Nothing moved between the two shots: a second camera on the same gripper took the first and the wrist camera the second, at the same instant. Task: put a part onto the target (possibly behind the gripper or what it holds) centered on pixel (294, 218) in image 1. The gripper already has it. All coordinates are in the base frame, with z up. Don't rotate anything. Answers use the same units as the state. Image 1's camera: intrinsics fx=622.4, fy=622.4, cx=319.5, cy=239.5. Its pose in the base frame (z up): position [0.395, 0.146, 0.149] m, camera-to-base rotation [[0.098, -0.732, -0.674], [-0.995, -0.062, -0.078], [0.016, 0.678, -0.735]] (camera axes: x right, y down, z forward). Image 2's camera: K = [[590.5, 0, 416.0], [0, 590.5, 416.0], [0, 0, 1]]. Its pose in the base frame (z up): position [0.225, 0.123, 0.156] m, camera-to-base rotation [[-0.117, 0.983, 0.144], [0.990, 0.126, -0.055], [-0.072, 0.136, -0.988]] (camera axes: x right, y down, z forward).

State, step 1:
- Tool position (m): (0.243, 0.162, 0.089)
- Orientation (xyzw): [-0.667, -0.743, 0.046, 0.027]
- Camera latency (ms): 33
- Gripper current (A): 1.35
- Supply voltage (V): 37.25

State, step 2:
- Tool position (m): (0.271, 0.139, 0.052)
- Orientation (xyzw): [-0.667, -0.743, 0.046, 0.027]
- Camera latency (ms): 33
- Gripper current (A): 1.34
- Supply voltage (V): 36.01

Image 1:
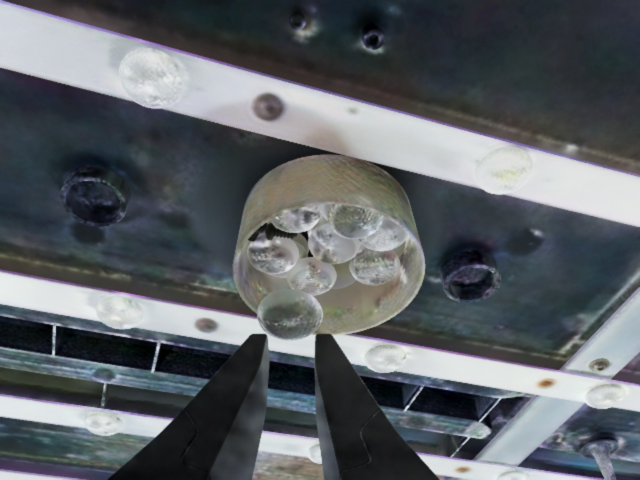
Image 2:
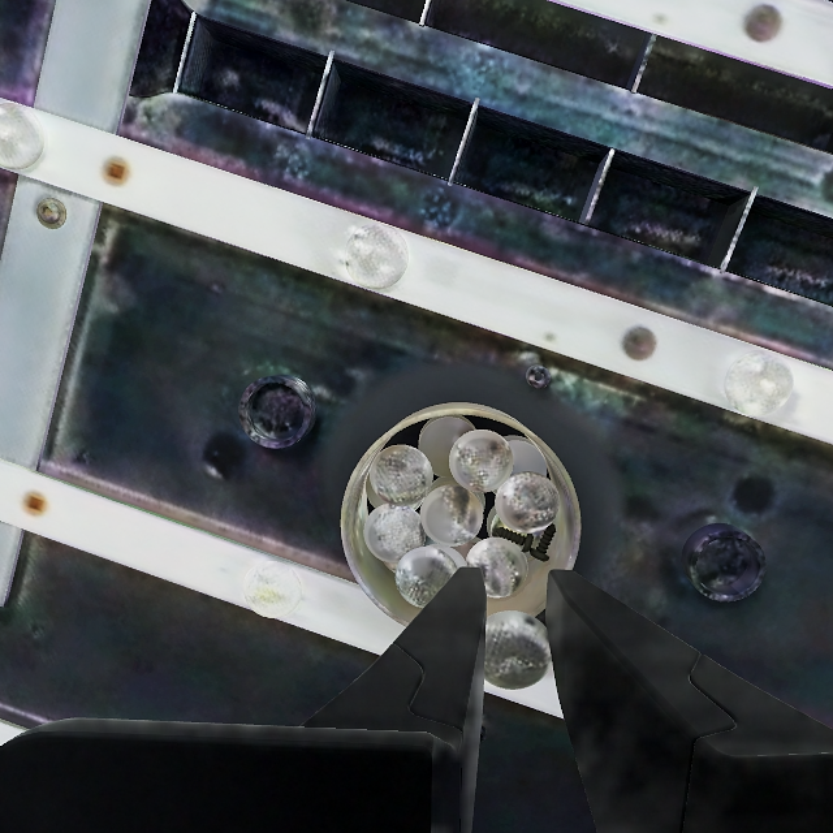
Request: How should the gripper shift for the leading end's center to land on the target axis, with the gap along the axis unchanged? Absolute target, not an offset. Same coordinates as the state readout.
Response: (0.271, 0.138, 0.052)
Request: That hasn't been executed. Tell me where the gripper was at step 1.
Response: (0.243, 0.162, 0.089)
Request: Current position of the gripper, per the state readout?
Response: (0.271, 0.139, 0.052)
